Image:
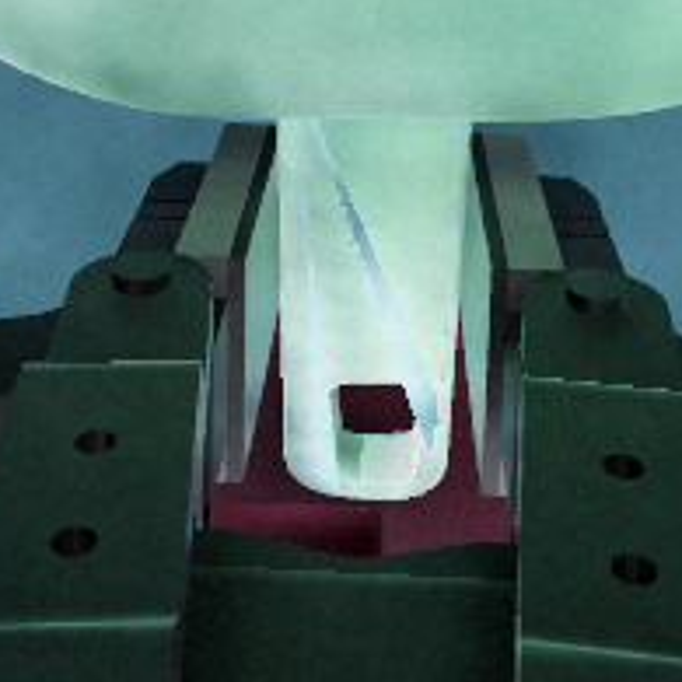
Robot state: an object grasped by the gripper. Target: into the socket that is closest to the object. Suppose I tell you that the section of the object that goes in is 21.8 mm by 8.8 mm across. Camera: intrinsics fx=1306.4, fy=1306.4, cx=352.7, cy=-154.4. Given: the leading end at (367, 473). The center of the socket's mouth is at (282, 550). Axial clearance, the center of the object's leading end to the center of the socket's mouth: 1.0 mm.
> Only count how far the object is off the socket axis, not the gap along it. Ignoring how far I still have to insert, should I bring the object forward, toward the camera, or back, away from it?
I should bring it forward.
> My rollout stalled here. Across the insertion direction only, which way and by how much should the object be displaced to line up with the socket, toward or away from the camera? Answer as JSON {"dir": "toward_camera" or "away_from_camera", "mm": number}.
{"dir": "toward_camera", "mm": 11.1}
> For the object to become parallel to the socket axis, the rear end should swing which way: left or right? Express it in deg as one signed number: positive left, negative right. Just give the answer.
-1
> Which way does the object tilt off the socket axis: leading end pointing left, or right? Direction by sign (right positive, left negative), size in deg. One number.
+1
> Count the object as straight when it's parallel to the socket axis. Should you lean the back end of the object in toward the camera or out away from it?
away
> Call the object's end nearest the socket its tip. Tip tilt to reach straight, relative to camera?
8° toward the camera.
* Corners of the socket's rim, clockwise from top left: (187, 502), (382, 506), (383, 602), (173, 597)
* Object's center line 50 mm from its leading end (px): (375, 233)
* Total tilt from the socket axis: 8°
